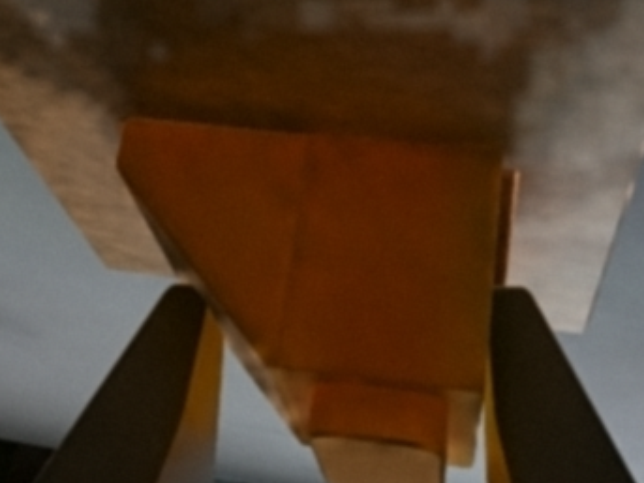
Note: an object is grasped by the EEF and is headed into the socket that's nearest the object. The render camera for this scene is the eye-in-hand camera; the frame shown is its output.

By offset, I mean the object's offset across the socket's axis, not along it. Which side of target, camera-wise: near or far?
Near.
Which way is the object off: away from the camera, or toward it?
toward
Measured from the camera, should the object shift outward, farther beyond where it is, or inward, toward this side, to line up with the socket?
Outward
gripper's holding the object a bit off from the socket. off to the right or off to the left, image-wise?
to the left
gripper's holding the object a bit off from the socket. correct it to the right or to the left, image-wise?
to the right
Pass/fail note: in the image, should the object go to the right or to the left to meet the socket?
To the right
